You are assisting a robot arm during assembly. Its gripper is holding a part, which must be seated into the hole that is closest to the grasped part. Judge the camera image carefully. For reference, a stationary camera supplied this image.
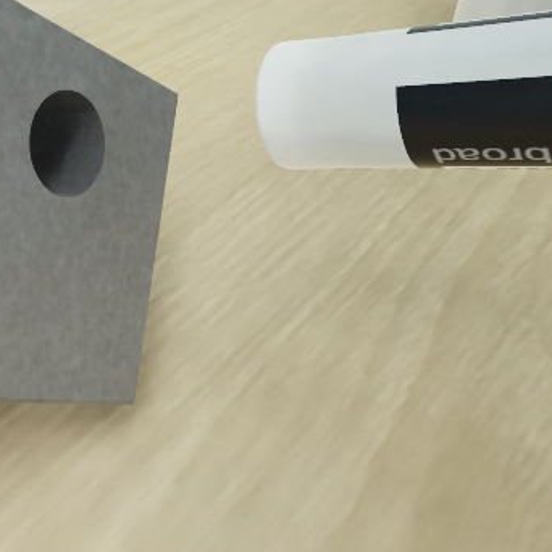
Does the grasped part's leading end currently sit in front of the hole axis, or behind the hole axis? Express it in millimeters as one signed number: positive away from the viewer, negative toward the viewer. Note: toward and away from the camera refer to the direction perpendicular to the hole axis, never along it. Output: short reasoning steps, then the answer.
Leading end at [285, 105], hole at [69, 143]
Gap along the axis ≈ 38.4 mm
Pushed straight in, it lands at [89, 119]
Its miss has a component of 20.9 px away from the viewer
Scale that way ≈ 3.76 px/mm
Offset = 20.9 / 3.76 = 5.6 mm
=> 5.6
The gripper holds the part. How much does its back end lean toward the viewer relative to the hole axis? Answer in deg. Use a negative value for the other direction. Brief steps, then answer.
If it were straight, the part would be seen about 64° from end-on
It's seen about 64° from end-on
Its back end leans 64 - 64 = 0°
=> 0
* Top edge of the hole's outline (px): [66, 89]
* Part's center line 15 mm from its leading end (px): [396, 99]
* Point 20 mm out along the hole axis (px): [160, 140]
